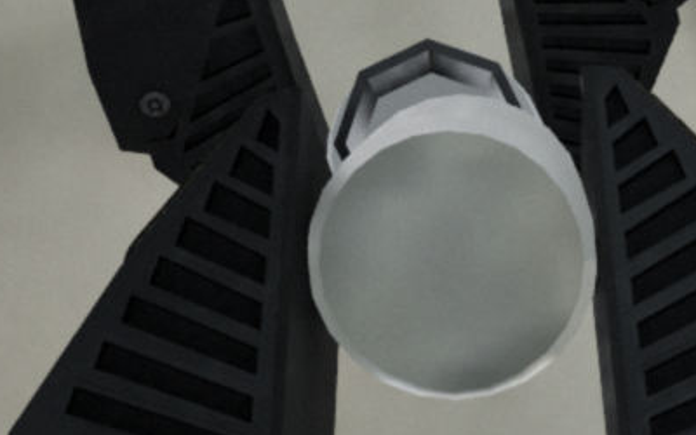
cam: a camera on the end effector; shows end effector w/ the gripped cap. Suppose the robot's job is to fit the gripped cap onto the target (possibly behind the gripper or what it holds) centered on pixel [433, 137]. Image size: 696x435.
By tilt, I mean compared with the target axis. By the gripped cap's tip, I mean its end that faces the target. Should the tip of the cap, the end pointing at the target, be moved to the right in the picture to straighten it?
No
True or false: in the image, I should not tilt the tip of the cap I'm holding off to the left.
False
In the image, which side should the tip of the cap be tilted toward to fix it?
Left
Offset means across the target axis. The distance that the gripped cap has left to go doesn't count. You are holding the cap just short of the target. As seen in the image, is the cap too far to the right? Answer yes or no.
Yes
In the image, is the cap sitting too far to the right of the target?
Yes
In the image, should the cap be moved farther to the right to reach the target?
No
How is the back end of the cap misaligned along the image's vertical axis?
Tilted down
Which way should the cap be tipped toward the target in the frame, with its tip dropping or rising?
dropping
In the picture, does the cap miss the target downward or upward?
It misses downward in the picture.
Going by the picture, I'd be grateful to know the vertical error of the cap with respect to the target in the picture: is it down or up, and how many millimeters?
Down, 10.1 mm
